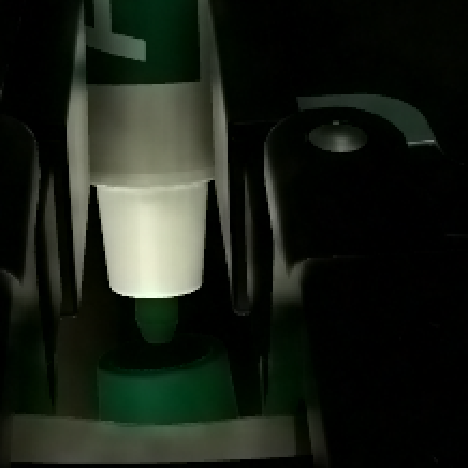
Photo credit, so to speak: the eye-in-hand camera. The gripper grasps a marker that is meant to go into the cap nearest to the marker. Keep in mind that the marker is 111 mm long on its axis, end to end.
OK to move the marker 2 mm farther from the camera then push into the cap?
No. Swing the marker's tail end 5 degrees left, pivoting on its leading end. Then make that move, and push it straight in.
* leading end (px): (158, 341)
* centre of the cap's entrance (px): (161, 352)
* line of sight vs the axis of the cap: 72 degrees
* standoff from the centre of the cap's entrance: 2 mm
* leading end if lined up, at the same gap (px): (159, 336)
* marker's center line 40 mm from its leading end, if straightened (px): (118, 19)
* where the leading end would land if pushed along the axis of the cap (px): (160, 357)
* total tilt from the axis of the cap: 5 degrees
